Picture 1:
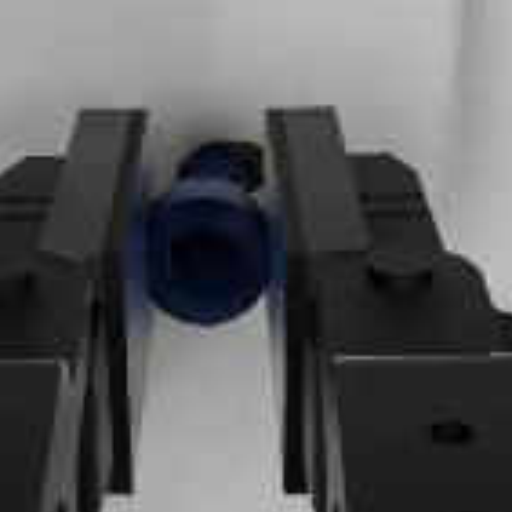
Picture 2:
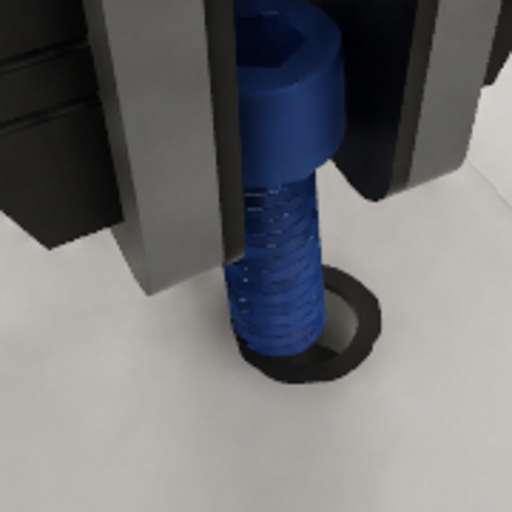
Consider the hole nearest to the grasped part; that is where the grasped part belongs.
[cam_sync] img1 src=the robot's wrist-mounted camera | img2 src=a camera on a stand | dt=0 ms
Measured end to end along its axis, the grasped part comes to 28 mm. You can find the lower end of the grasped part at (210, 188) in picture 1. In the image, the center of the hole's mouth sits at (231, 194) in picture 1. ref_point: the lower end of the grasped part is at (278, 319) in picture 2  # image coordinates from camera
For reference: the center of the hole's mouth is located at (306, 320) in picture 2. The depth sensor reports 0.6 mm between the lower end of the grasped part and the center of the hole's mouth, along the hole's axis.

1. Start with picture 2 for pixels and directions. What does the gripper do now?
Tilt the grasped part's tail end 6° closer to the camera, pivoting on its leading end. Move the grasped part 2.4 mm right. Then push it straight in.
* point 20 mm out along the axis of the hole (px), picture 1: (228, 265)
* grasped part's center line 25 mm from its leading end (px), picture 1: (207, 254)
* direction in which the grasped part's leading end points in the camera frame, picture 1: [0.00, -0.07, 1.00]
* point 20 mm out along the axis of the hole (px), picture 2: (305, 157)
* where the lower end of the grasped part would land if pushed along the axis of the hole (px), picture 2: (278, 323)
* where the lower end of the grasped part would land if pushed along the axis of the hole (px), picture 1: (210, 186)
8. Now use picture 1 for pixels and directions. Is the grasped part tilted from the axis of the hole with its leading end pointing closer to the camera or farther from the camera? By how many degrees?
farther, 6°
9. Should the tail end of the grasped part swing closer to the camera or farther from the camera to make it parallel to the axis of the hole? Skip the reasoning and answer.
farther
